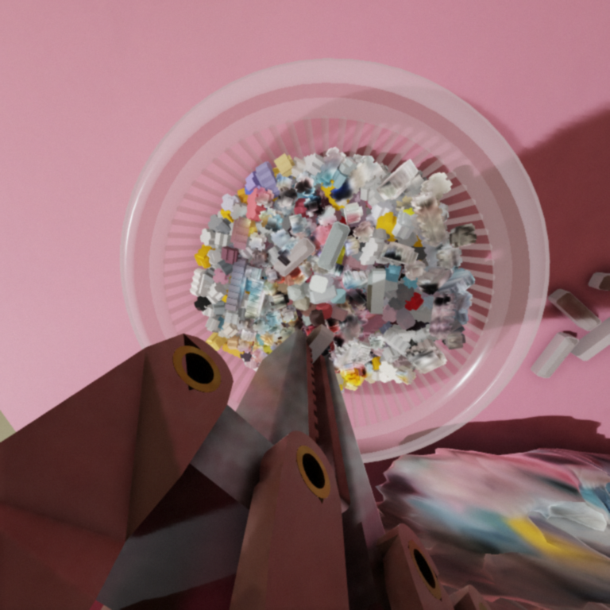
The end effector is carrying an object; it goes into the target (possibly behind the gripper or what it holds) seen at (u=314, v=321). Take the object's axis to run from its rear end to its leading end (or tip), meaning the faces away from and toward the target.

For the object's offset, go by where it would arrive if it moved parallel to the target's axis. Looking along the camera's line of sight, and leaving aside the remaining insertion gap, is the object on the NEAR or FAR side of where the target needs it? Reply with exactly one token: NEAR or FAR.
FAR
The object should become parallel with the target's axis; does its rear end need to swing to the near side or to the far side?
Far side
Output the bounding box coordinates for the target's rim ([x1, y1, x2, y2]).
[130, 78, 532, 458]
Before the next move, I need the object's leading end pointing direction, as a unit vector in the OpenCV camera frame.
[0.07, -0.31, 0.95]
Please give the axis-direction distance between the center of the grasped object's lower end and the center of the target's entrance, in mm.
4 mm
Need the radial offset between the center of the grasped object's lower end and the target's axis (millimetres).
8 mm
